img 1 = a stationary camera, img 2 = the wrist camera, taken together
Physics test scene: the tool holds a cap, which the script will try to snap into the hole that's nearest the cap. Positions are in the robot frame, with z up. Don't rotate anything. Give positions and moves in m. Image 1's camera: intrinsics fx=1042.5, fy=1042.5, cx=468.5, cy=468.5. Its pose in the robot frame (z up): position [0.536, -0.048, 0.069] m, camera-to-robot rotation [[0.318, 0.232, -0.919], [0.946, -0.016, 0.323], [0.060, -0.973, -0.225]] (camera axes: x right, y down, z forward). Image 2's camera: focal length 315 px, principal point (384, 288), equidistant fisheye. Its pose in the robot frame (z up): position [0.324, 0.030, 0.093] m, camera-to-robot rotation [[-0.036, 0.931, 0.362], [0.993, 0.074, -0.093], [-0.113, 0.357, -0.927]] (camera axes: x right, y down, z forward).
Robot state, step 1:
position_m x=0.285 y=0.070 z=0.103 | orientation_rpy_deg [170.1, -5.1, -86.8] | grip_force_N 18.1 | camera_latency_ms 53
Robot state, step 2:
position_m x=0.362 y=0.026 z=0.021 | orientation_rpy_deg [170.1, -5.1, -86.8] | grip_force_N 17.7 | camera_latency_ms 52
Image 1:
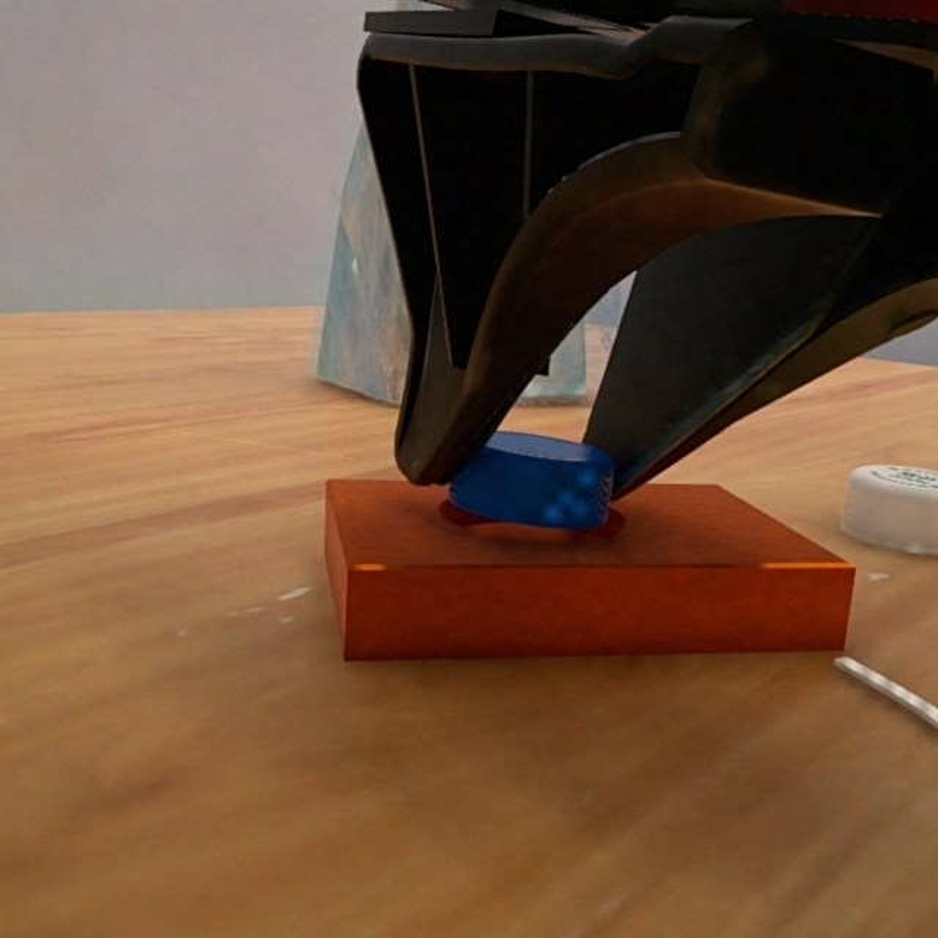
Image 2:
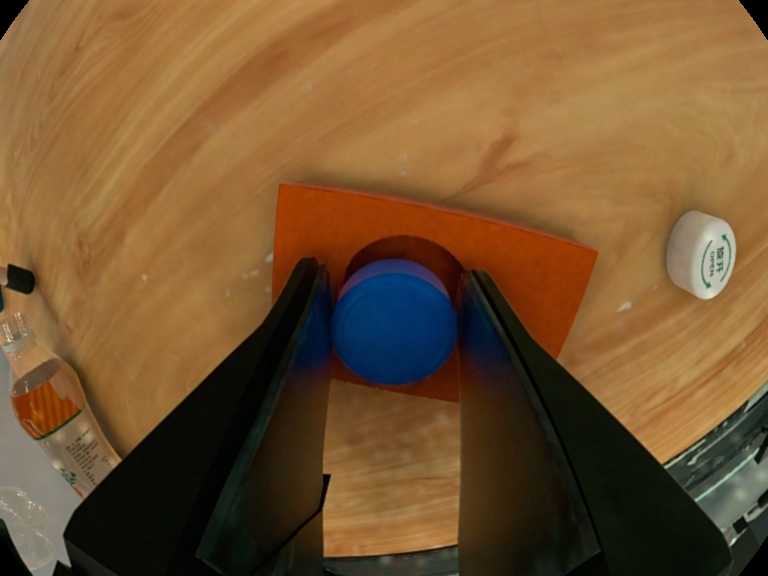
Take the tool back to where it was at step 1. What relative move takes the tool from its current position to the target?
x=-0.077 y=0.044 z=0.082
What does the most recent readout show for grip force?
17.7 N
